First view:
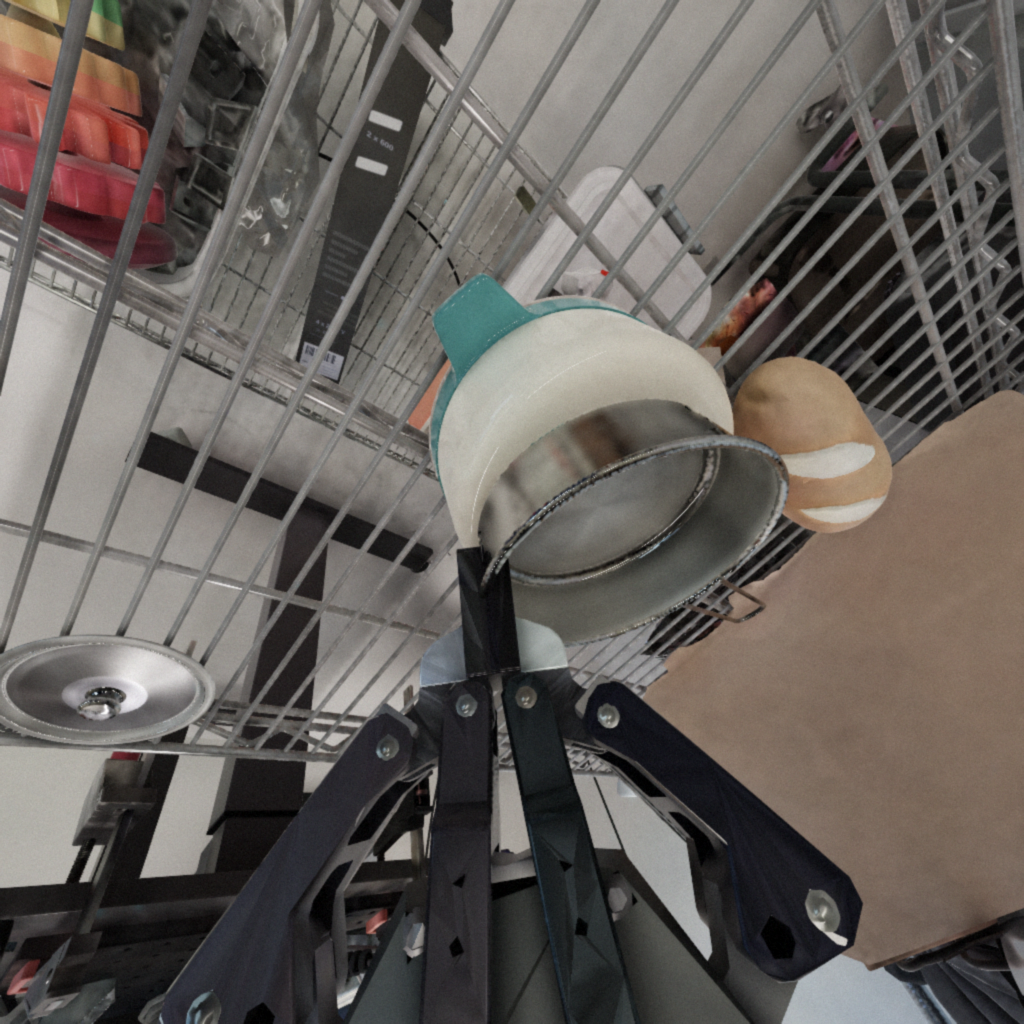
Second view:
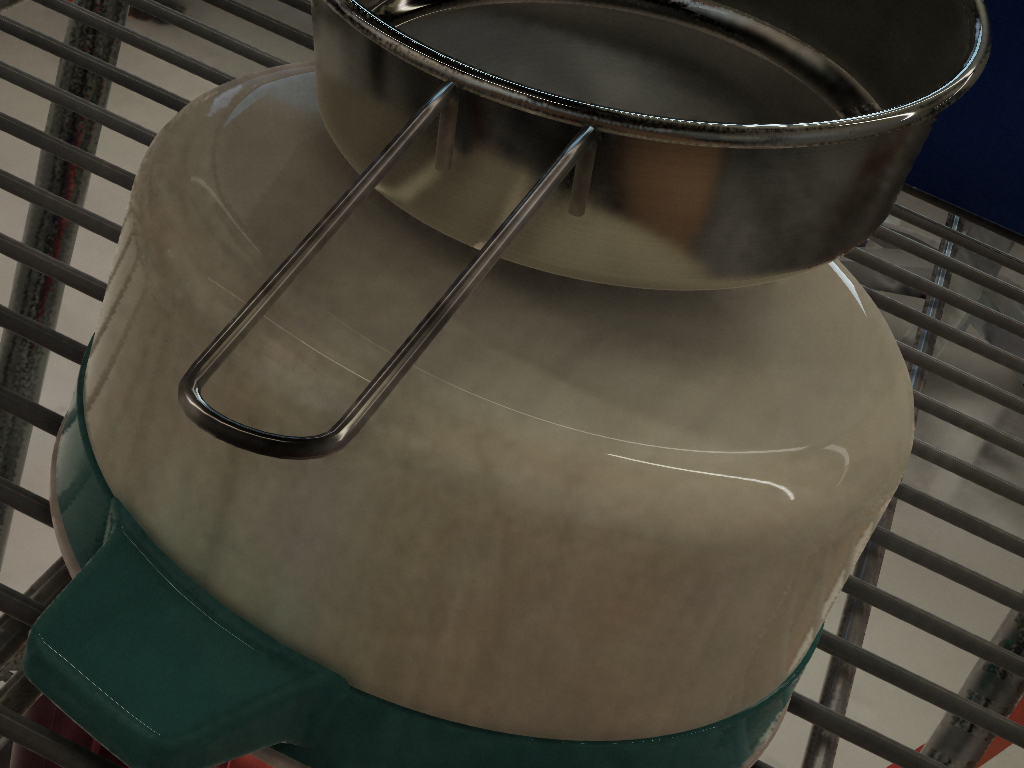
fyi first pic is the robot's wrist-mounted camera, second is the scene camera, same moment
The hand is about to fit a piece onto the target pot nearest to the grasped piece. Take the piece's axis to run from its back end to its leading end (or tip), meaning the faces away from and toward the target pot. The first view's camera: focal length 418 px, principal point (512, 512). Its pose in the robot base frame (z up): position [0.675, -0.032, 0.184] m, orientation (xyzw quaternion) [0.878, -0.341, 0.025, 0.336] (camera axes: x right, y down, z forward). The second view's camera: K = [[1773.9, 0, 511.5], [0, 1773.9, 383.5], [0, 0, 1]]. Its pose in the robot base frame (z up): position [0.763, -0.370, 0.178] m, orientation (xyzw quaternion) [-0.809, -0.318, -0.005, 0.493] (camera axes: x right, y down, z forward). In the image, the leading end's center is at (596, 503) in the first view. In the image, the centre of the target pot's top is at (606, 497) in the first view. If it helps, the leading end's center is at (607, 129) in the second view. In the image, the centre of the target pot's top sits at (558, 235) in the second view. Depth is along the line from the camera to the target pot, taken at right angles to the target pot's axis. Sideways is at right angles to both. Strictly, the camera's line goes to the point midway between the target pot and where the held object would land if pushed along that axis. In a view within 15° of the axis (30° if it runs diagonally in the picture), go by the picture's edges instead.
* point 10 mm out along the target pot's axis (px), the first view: (618, 512)
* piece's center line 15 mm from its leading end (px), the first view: (615, 535)
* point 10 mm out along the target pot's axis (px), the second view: (581, 177)
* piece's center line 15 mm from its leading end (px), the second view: (625, 39)
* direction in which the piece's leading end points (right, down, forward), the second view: [-0.15, 0.78, 0.61]
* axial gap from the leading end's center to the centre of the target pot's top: 13 mm
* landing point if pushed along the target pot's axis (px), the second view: (578, 201)
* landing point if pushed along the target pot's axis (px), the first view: (582, 484)

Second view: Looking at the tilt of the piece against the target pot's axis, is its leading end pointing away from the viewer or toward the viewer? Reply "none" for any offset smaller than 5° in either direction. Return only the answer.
away

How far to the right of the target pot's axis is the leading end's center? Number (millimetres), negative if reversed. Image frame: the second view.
1

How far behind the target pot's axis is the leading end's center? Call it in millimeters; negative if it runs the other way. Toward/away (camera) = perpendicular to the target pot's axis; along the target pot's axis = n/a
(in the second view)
14

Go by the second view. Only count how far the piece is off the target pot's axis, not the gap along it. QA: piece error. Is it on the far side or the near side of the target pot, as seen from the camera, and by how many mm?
Far side, 14 mm

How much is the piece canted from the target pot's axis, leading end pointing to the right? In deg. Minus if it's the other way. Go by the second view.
9
